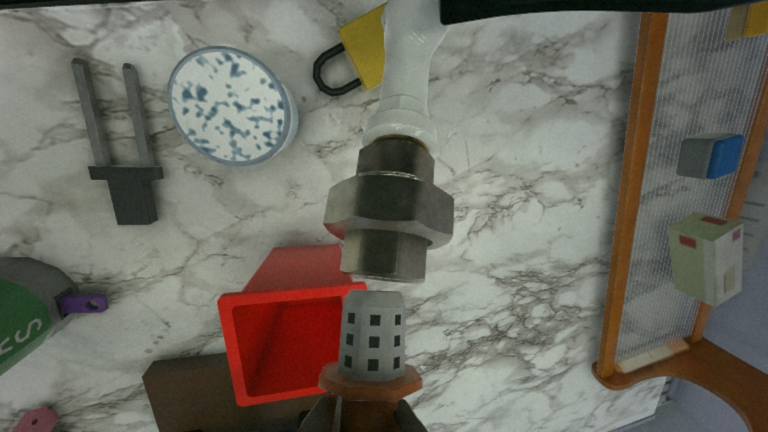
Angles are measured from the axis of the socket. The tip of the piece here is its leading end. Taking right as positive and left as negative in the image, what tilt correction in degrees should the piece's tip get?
4°
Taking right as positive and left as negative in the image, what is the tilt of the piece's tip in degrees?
-4°
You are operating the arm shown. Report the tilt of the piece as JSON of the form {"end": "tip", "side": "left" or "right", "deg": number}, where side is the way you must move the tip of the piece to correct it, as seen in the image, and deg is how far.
{"end": "tip", "side": "right", "deg": 4}
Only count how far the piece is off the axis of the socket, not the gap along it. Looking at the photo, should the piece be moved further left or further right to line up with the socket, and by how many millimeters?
Further right, 2 mm
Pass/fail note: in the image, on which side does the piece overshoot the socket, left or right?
Left
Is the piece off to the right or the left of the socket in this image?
The left
